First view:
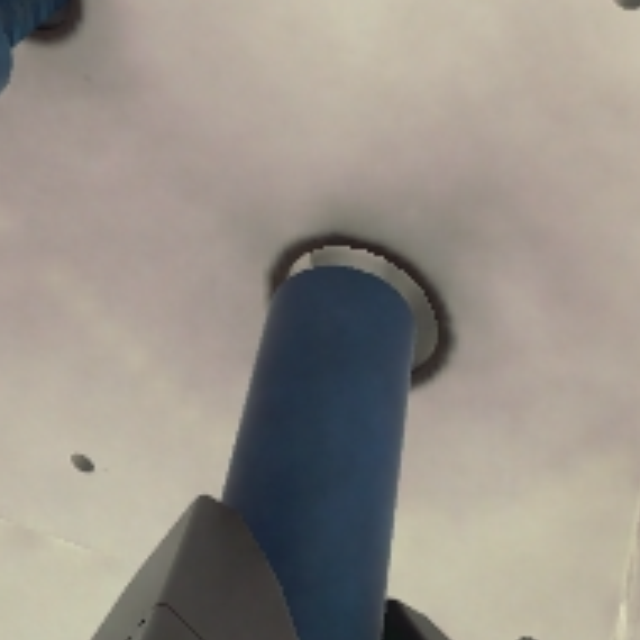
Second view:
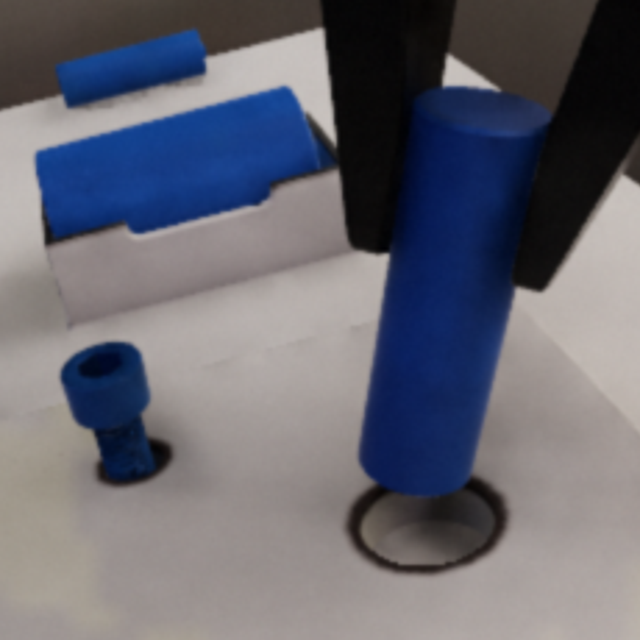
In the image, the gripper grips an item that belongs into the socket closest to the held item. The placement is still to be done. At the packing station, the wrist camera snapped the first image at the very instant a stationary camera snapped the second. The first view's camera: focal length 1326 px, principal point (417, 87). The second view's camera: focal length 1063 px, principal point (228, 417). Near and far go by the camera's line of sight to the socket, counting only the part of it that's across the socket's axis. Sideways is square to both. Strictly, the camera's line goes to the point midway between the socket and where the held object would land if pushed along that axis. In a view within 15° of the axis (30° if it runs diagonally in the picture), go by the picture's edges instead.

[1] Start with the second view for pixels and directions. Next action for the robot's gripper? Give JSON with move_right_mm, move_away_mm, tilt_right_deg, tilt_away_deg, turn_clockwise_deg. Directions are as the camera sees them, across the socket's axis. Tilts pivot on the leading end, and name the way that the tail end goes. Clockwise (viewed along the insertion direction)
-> {"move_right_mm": 0.7, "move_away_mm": -4.5, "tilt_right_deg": -15, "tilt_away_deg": -1, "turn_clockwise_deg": 0}
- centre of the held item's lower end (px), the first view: (342, 320)
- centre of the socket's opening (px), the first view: (358, 316)
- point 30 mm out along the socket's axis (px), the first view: (238, 520)
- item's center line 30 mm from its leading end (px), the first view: (296, 568)
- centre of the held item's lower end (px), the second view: (414, 463)
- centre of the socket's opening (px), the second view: (426, 518)
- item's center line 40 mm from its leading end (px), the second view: (468, 185)
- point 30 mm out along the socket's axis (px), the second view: (402, 329)
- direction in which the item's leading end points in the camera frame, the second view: [-0.06, 0.82, 0.57]
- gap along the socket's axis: 6.1 mm
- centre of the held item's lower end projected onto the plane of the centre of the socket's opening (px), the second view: (418, 498)
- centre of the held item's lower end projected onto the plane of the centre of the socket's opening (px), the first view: (363, 284)
